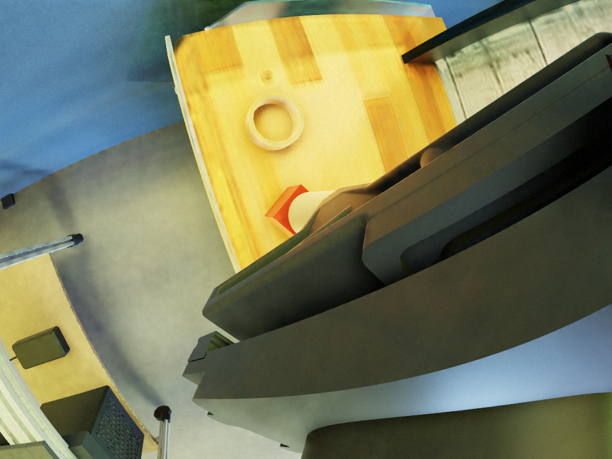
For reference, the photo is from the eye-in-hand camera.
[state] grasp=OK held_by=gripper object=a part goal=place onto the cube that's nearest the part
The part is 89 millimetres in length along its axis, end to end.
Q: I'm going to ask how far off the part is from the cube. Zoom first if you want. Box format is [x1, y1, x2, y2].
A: [230, 150, 370, 290]
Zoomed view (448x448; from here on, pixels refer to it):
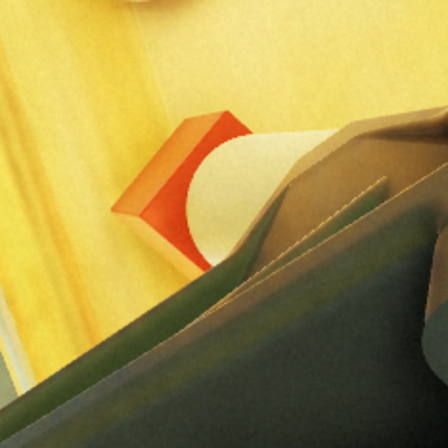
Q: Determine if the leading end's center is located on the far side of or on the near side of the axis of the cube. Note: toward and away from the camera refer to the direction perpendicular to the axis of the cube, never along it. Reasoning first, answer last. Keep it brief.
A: Leading end at (254, 207), cube at (236, 208)
Gap along the axis ≈ 2.2 mm
Pushed straight on, it lands at (250, 207)
Its miss has a component of 13.9 px to the far side
Scale that way ≈ 4.71 px/mm
Offset = 13.9 / 4.71 = 3.0 mm
So: far side
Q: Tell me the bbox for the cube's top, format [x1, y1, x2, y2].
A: [138, 107, 328, 308]
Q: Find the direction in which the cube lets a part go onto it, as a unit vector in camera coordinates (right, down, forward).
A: [-0.34, -0.07, 0.94]
